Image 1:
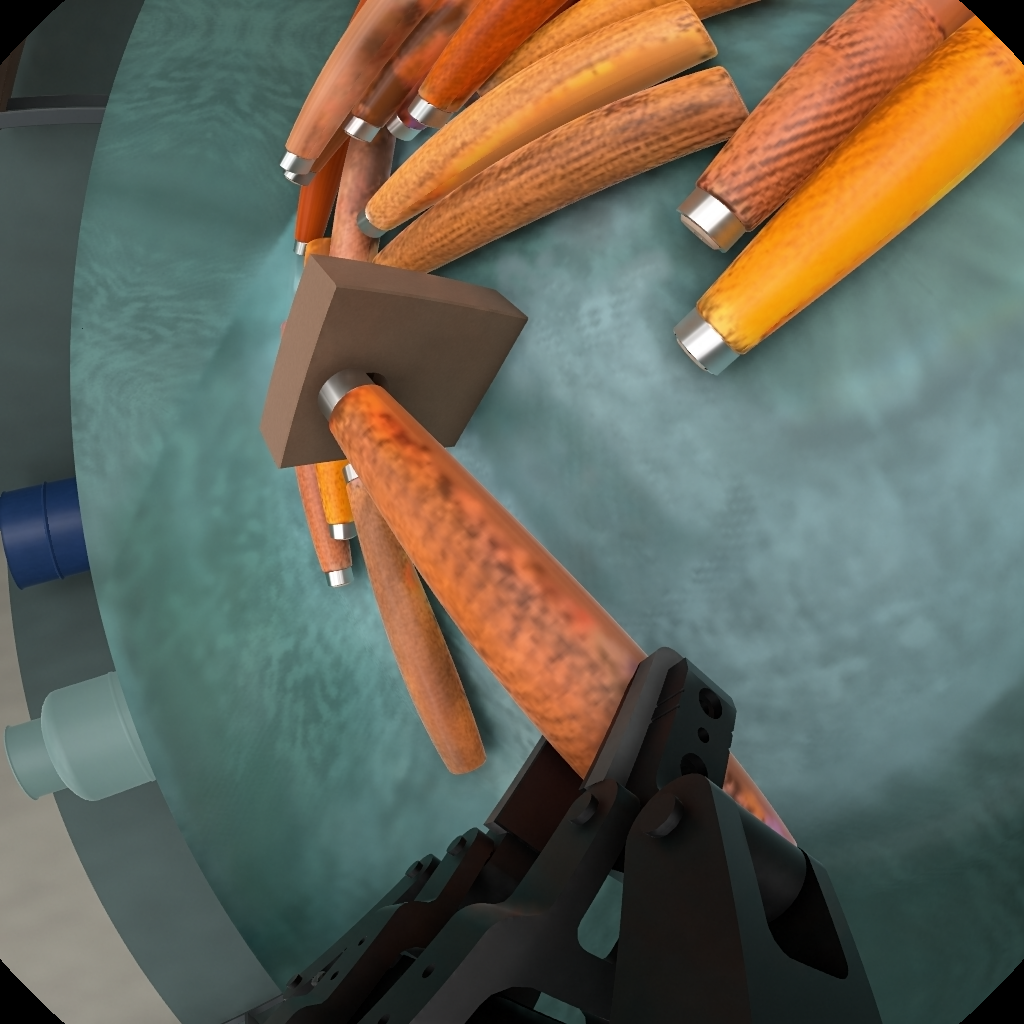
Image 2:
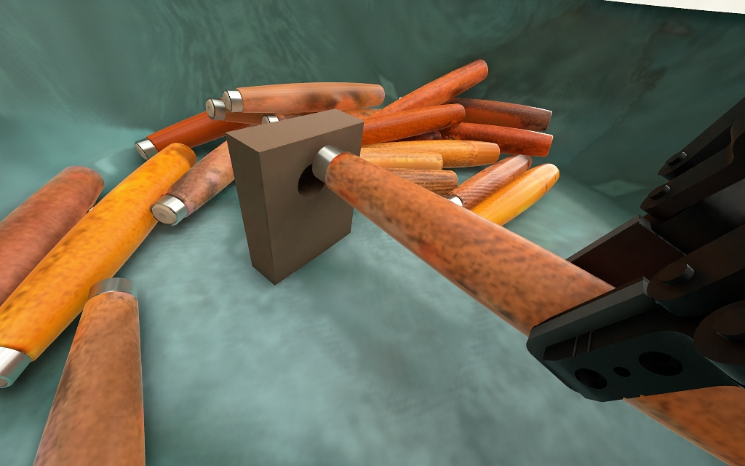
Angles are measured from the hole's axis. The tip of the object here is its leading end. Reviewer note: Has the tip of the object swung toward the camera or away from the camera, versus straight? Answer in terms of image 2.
The tip has swung 2° toward the camera.
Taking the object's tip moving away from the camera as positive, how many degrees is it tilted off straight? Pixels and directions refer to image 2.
-2°
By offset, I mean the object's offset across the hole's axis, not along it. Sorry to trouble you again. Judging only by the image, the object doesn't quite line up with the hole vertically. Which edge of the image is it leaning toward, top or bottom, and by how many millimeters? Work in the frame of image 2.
Top, 11.3 mm
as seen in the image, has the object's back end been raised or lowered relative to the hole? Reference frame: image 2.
it's been lowered.
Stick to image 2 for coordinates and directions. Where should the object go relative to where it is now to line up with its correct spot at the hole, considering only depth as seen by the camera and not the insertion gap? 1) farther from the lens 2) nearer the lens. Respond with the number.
1
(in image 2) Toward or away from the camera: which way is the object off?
Toward the camera
